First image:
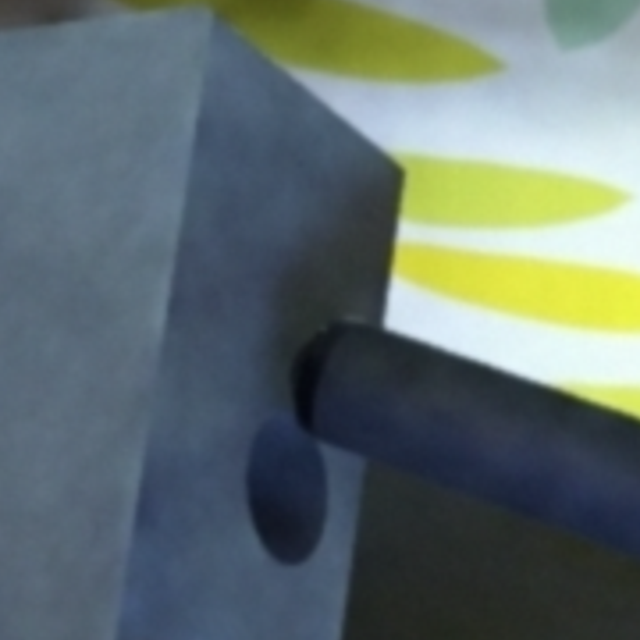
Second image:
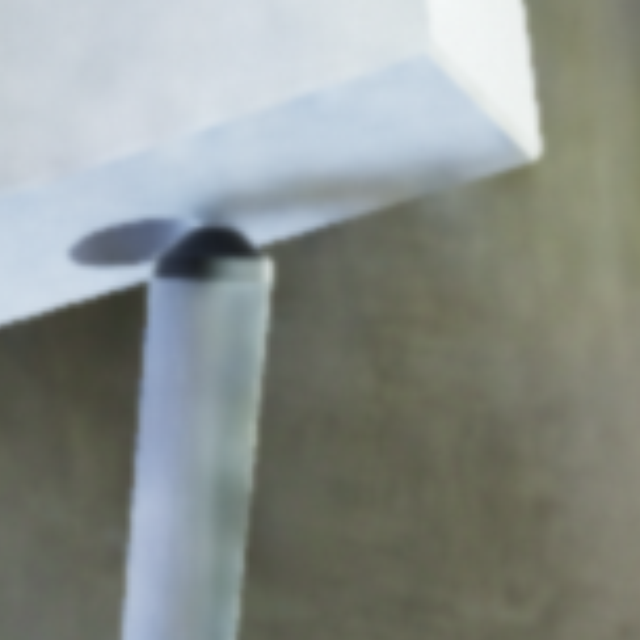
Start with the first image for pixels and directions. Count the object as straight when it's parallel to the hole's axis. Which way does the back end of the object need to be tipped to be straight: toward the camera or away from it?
The back end needs to be tipped toward the camera.

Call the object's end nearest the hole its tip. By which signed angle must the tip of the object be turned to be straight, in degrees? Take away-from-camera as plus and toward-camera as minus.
+5°

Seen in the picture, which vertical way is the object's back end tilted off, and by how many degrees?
Down, 22°

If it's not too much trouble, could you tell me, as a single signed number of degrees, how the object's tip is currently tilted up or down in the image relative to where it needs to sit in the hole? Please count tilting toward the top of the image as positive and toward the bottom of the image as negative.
+22°

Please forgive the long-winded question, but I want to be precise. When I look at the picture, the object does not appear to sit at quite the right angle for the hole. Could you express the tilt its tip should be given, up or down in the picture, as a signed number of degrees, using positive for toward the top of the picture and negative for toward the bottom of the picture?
-22°

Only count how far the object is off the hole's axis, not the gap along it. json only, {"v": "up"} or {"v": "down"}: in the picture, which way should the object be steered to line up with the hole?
{"v": "down"}

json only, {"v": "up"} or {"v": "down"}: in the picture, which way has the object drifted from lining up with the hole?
{"v": "up"}

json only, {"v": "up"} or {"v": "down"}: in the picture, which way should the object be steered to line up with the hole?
{"v": "down"}
